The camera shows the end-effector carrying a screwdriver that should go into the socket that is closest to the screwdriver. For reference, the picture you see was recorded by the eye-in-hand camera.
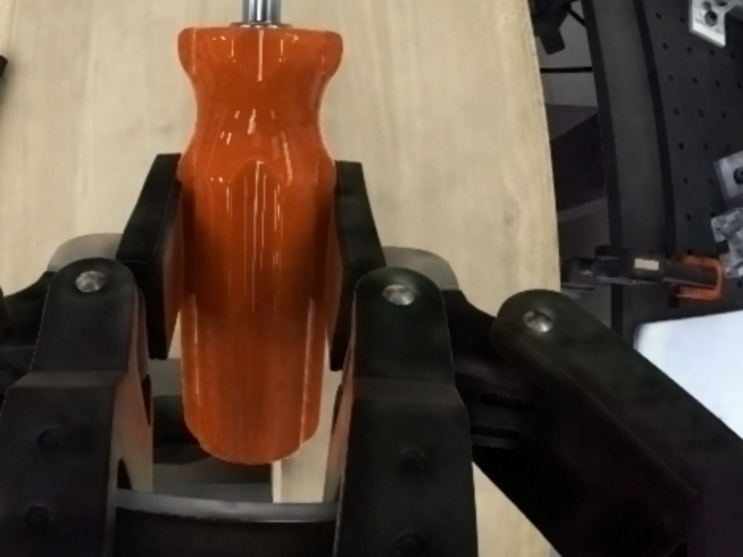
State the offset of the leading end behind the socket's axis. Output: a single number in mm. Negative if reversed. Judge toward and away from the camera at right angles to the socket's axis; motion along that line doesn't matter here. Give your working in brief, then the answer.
Leading end at (251, 430), socket at (173, 426)
Gap along the axis ≈ 6.6 mm
Pushed straight in, it lands at (253, 452)
Its miss has a component of 33.7 px toward the viewer
Scale that way ≈ 2.5 px/mm
Offset = 33.7 / 2.5 = 13.5 mm
Final answer: -13.5
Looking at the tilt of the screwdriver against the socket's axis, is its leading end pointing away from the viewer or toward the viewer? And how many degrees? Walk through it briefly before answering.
If it were straight, the screwdriver would be seen about 53° from end-on
It's seen about 51° from end-on
Its rear end leans 53 - 51 = 2° toward the viewer, so its leading end points away from the viewer
Final answer: Away, 2°
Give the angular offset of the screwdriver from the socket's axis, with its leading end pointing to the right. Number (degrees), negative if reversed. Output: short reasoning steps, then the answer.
Leading end at (251, 430)
50 mm back along its center line: (256, 219)
If it were straight, that would be at (236, 218)
The difference has a component of 18.8 px to the right
At about 5.24 px/mm, that's 18.8 / 5.24 = 3.6 mm
Its rear end leans asin(3.6 / 50) = 4° that way, so its leading end points to the left
Final answer: -4
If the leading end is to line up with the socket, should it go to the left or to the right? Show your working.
Leading end at (251, 430), socket at (173, 426)
Gap along the axis ≈ 6.6 mm
Pushed straight in, it lands at (253, 452)
Its miss has a component of 76.3 px to the right
Scale that way ≈ 4.23 px/mm
Offset = 76.3 / 4.23 = 18.0 mm
Final answer: Left
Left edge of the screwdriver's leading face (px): (191, 433)
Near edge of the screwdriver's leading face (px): (259, 469)
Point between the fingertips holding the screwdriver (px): (258, 198)
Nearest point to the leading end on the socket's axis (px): (169, 405)
